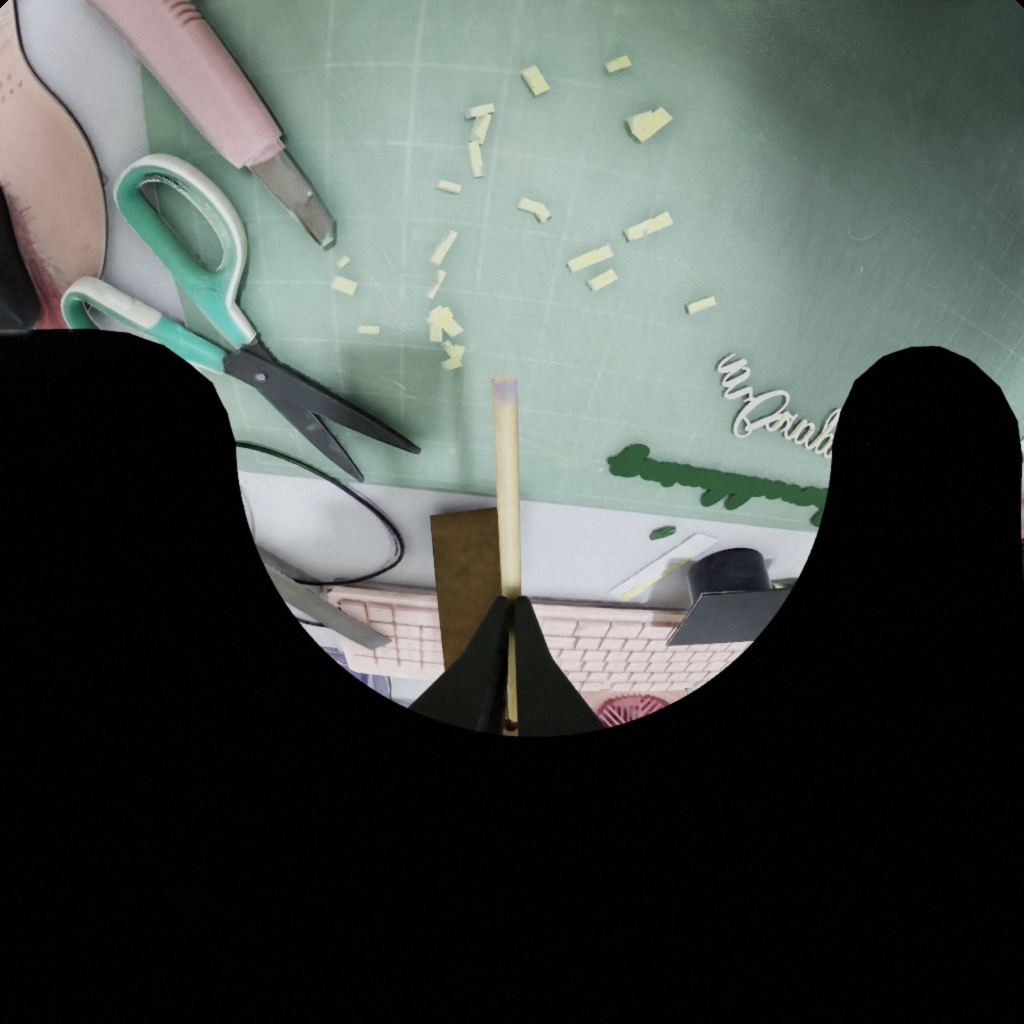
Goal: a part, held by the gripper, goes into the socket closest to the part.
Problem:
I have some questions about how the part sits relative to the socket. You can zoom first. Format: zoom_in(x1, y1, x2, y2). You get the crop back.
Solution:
zoom_in(470, 660, 570, 760)
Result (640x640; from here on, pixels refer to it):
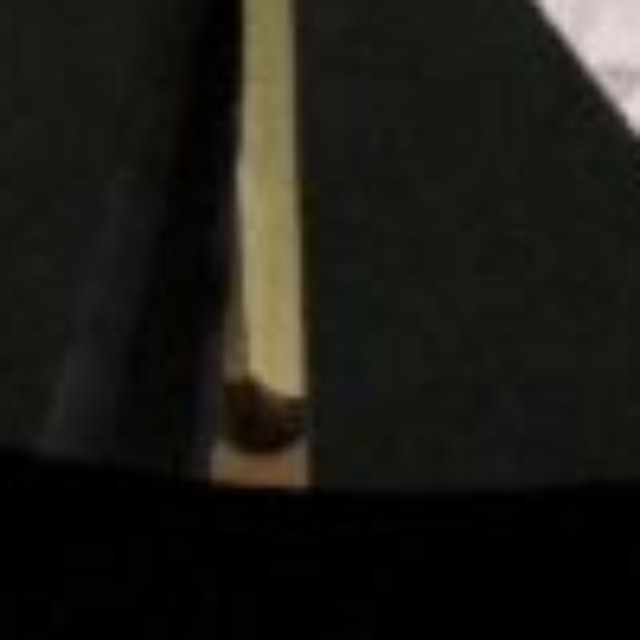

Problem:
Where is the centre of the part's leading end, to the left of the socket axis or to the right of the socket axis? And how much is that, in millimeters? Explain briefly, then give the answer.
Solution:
Leading end at (295, 361), socket at (260, 405)
Gap along the axis ≈ 20.0 mm
Pushed straight in, it lands at (294, 431)
Its miss has a component of 33.2 px to the right
Scale that way ≈ 15.69 px/mm
Offset = 33.2 / 15.69 = 2.1 mm
Final answer: right, 2.1 mm

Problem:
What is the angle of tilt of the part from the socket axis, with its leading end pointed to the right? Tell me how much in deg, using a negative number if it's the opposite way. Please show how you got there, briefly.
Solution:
Leading end at (295, 361)
30 mm back along its center line: (284, 60)
If it were straight, that would be at (299, 225)
The difference has a component of 13.7 px to the left
At about 20.0 px/mm, that's 13.7 / 20.0 = 0.7 mm
Its tail end leans asin(0.7 / 30) = 1° that way, so its leading end points to the right
Final answer: 1

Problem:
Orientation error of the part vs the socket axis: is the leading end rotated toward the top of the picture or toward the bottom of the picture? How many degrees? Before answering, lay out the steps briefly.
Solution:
Leading end at (295, 361)
30 mm back along its center line: (284, 60)
If it were straight, that would be at (299, 225)
The difference has a component of 173.7 px toward the top of the picture
At about 18.73 px/mm, that's 173.7 / 18.73 = 9.3 mm
Its tail end leans asin(9.3 / 30) = 18° that way, so its leading end points toward the bottom of the picture
Final answer: down, 18 degrees

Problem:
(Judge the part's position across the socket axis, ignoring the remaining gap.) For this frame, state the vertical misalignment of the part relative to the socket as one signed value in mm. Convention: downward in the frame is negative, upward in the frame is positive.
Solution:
-1.8 mm

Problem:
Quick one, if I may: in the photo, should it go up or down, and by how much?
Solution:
Up, 1.8 mm
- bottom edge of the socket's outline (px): (260, 457)
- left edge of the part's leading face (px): (249, 362)
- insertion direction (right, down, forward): [0.00, 0.60, 0.80]
